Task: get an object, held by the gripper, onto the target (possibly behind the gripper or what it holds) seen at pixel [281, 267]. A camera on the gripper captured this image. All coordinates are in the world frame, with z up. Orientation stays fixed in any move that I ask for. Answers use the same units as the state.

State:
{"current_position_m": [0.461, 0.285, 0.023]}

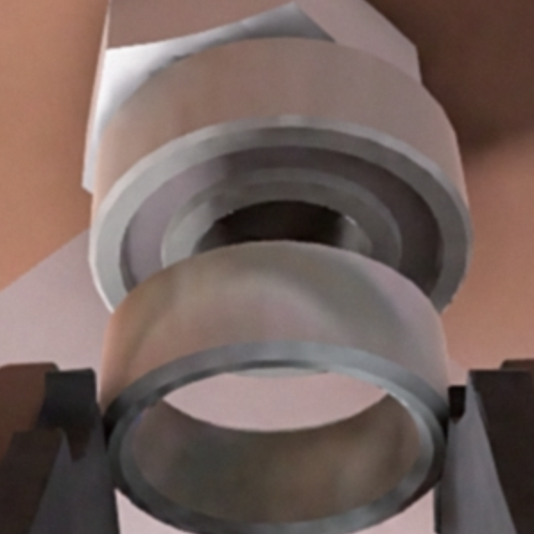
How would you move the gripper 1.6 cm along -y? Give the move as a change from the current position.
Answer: [0.000, -0.016, 0.000]
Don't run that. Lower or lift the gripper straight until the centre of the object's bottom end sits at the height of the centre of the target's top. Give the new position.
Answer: [0.461, 0.285, 0.016]
